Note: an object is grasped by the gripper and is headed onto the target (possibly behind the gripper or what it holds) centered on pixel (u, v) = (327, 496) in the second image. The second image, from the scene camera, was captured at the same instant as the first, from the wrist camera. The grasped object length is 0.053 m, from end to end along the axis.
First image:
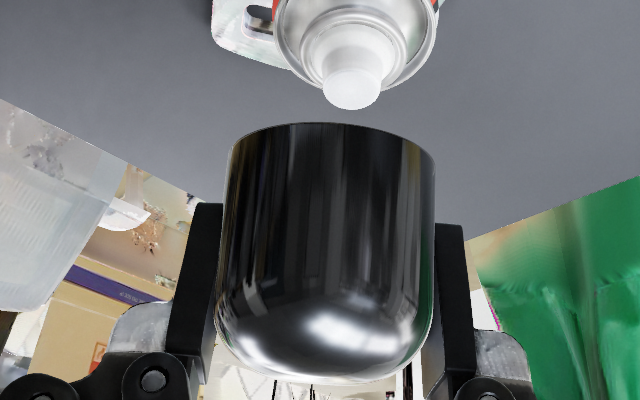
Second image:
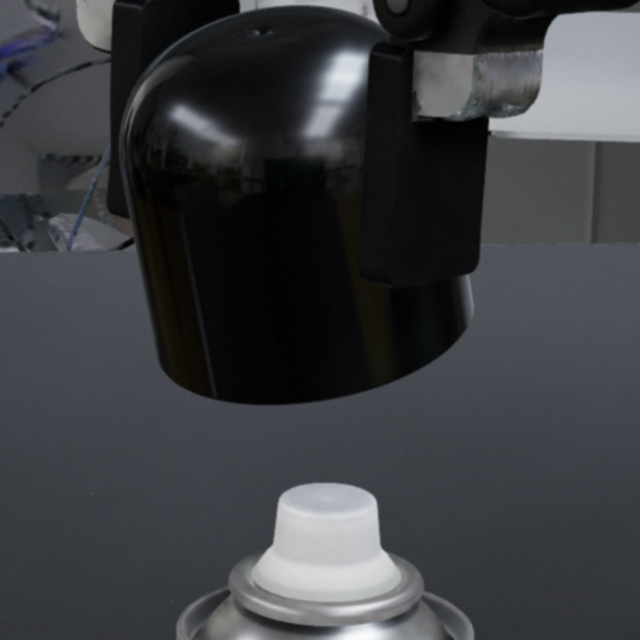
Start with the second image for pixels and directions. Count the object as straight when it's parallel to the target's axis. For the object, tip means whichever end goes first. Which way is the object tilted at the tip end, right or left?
Right
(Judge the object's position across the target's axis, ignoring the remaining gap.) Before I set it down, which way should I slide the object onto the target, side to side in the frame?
Right
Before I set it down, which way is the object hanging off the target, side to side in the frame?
Left
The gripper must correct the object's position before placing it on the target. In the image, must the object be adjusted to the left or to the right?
To the right
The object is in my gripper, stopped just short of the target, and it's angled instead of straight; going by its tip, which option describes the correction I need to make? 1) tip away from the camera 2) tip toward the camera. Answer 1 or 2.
2
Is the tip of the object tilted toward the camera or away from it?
away
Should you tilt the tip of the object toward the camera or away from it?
toward
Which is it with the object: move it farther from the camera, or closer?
Move it closer to the camera, 3.2 mm.
